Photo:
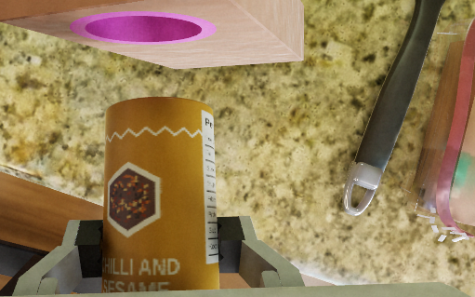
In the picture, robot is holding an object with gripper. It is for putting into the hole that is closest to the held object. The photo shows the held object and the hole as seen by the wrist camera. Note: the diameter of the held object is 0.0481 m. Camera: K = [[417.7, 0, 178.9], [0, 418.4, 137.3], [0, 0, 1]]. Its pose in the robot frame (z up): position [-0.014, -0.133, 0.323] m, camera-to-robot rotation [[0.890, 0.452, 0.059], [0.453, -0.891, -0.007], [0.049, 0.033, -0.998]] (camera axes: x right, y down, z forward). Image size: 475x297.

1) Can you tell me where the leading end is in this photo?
(159,112)
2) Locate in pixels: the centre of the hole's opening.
(144,30)
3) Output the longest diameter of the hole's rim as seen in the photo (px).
117
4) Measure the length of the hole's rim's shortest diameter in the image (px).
26
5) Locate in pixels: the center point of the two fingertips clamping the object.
(160,227)
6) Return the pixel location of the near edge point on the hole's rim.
(142,15)
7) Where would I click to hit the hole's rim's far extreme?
(145,42)
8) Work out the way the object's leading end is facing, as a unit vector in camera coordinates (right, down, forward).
[-0.02, -0.98, 0.22]
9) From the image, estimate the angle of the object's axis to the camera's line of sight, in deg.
74
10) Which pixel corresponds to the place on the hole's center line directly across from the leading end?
(144,112)
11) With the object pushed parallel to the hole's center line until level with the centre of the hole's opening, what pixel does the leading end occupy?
(159,30)
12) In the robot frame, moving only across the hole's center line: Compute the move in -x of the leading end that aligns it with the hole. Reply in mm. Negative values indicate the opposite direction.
6.0
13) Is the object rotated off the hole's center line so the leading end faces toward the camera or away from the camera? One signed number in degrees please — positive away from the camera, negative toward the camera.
15
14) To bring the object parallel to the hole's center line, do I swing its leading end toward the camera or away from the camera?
toward
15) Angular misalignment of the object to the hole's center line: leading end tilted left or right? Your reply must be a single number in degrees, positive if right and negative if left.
0
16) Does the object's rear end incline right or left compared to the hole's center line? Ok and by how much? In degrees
0°
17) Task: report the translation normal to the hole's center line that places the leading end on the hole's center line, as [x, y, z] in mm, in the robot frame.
[-6.0, -3.1, -0.7]
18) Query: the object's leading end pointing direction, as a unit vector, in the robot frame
[-0.44, 0.86, -0.25]
